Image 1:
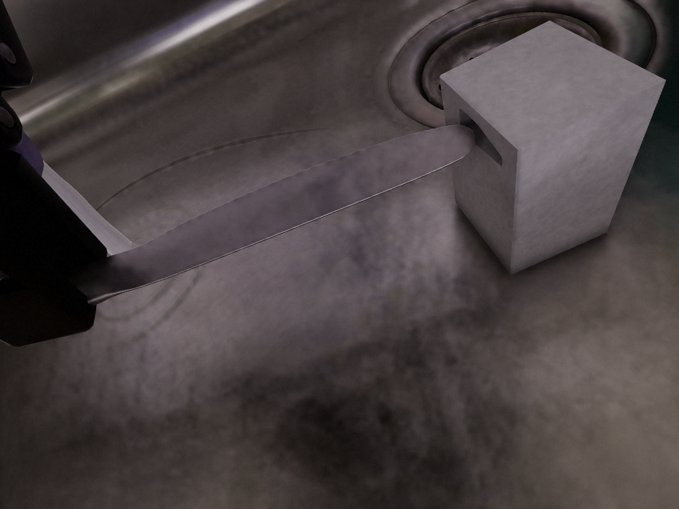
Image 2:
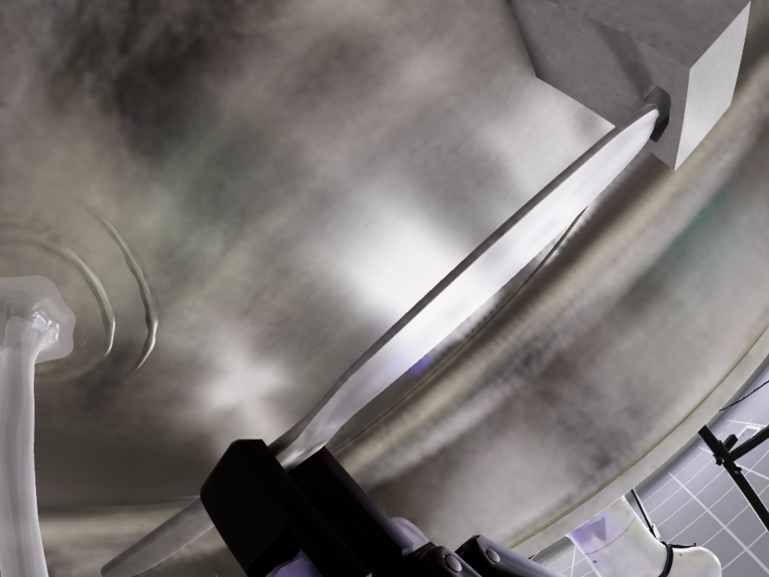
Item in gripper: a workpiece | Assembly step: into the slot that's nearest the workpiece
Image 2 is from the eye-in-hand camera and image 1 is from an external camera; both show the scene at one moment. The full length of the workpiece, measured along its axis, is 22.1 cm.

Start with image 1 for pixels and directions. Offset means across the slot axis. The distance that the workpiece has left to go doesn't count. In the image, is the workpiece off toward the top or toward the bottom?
Top

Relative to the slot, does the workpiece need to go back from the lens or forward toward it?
Forward toward the lens, 1 mm.

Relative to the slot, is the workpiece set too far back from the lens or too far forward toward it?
Too far back from the lens, 1 mm.

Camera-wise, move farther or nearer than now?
Nearer

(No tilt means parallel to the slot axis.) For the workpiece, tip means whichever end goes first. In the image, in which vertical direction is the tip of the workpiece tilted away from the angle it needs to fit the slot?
Down

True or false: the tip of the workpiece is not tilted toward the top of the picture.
True

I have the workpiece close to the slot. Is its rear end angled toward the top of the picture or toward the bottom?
Top
